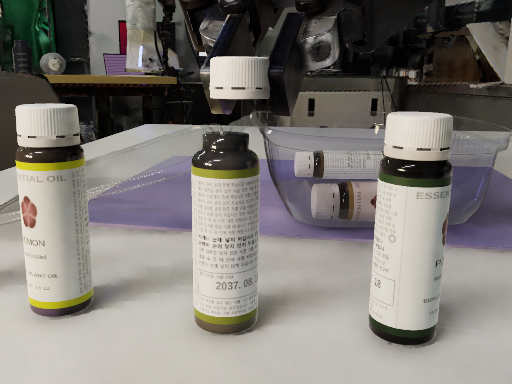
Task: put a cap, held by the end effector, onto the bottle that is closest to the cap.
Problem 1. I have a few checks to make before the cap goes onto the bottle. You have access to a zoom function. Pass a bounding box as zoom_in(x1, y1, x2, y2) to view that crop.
zoom_in(190, 40, 300, 150)
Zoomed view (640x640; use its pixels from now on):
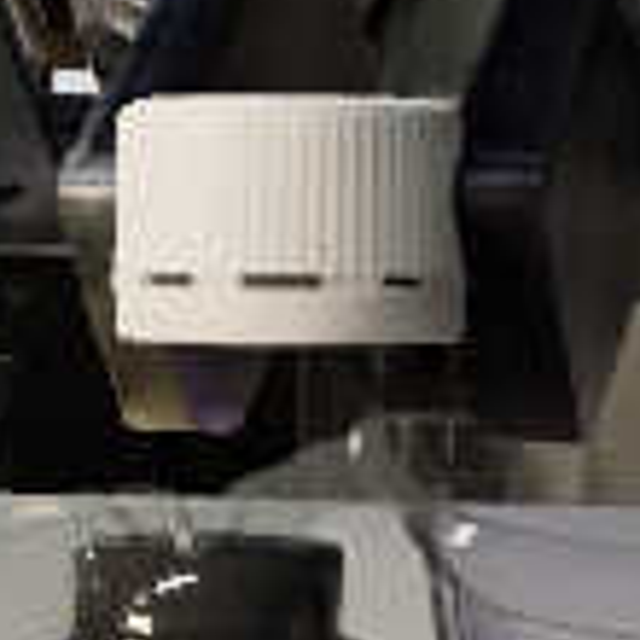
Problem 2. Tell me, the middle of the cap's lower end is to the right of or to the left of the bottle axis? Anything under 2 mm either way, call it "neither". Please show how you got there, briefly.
Lower end at (290, 337), bottle at (208, 546)
Gap along the axis ≈ 11.8 mm
Pushed straight on, it lands at (289, 529)
Its miss has a component of 81.3 px right
Scale that way ≈ 16.47 px/mm
Offset = 81.3 / 16.47 = 4.9 mm
Final answer: Right
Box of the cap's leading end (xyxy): [116, 330, 463, 345]
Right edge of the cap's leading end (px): (463, 337)
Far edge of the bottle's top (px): (210, 531)
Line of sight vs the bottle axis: 83°
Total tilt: 1°
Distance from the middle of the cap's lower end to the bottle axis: 10.7 mm
